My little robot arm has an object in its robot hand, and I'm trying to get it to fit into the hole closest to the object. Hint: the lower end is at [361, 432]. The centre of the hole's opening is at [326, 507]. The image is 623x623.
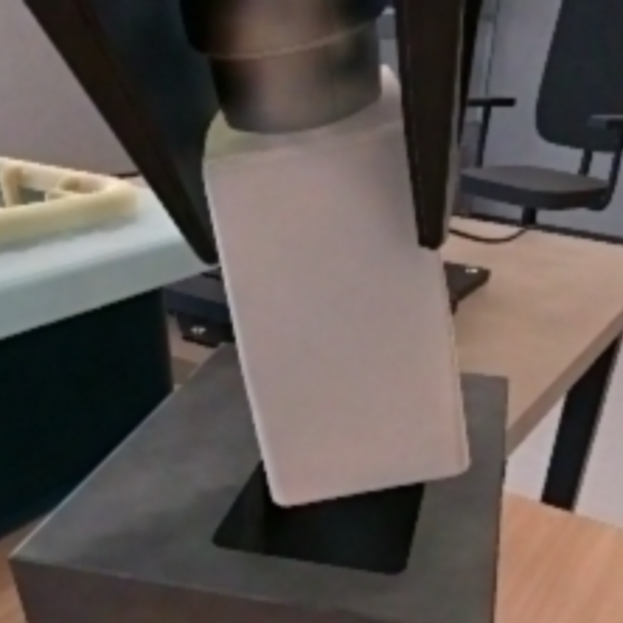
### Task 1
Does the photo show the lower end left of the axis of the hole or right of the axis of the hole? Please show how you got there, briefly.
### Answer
Lower end at [361, 432], hole at [326, 507]
Gap along the axis ≈ 16.4 mm
Pushed straight in, it lands at [357, 504]
Its miss has a component of 30.7 px right
Scale that way ≈ 4.86 px/mm
Offset = 30.7 / 4.86 = 6.3 mm
Answer: Right
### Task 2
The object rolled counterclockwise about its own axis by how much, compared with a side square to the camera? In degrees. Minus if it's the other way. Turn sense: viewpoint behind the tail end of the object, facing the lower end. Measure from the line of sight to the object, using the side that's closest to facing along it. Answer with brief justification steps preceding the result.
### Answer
Across its lower end, its midline runs from [271, 449] to [453, 415]
Square to the camera, that would run from [271, 449] to [453, 415]
So it's rolled about 0°
Answer: 0
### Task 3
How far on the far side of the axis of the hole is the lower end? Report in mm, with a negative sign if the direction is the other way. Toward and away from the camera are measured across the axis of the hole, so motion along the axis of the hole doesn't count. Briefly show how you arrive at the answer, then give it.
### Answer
Lower end at [361, 432], hole at [326, 507]
Gap along the axis ≈ 16.4 mm
Pushed straight in, it lands at [357, 504]
Its miss has a component of 5.0 px away from the camera
Scale that way ≈ 2.62 px/mm
Offset = 5.0 / 2.62 = 1.9 mm
Answer: 1.9
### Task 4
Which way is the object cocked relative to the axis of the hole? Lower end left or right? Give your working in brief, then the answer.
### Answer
Lower end at [361, 432]
50 mm back along its center line: [311, 152]
If it were straight, that would be at [379, 133]
The difference has a component of 66.8 px left
At about 6.83 px/mm, that's 66.8 / 6.83 = 9.8 mm
Its tail end leans asin(9.8 / 50) = 11° that way, so its lower end points right
Answer: Right
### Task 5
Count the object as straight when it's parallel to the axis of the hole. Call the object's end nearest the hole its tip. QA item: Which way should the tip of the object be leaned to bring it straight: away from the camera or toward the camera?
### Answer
The tip should be leaned 11° toward the camera.
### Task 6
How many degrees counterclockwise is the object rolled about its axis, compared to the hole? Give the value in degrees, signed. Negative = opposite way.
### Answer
17
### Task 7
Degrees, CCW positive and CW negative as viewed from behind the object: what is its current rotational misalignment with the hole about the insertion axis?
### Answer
17°
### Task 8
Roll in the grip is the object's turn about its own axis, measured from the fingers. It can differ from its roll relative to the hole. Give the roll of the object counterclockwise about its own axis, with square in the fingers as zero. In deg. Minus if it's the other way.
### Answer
14
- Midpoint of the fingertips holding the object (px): [333, 253]
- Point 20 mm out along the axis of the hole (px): [329, 418]
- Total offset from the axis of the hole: 6.6 mm
